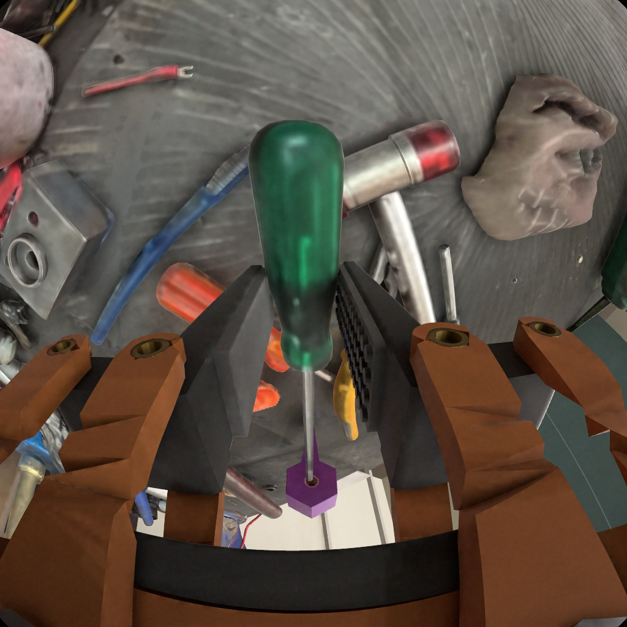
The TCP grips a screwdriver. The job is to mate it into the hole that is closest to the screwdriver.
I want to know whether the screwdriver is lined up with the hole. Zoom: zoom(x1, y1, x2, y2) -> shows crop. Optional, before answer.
zoom(250, 430, 350, 530)
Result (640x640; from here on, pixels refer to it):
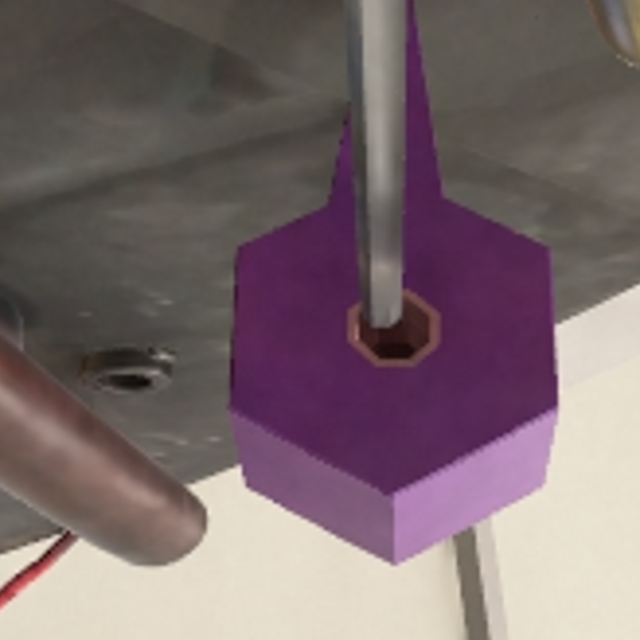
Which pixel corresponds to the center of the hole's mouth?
[393, 327]
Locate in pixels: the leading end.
[382, 311]
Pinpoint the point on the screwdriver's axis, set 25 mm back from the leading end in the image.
[375, 229]
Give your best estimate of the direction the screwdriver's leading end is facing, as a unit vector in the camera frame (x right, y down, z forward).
[0.02, 0.80, 0.59]
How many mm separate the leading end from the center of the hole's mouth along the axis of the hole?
9.5 mm
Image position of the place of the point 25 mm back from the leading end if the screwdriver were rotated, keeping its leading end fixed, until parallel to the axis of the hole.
[380, 224]
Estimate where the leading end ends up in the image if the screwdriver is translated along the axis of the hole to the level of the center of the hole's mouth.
[382, 340]
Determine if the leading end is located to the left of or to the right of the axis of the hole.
left
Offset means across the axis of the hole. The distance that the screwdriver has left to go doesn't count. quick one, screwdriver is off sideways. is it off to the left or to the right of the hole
to the left
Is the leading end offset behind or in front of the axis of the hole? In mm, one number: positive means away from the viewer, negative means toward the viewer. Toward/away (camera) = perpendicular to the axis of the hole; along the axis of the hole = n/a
-1.7
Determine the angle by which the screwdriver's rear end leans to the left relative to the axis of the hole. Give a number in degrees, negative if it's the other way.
1
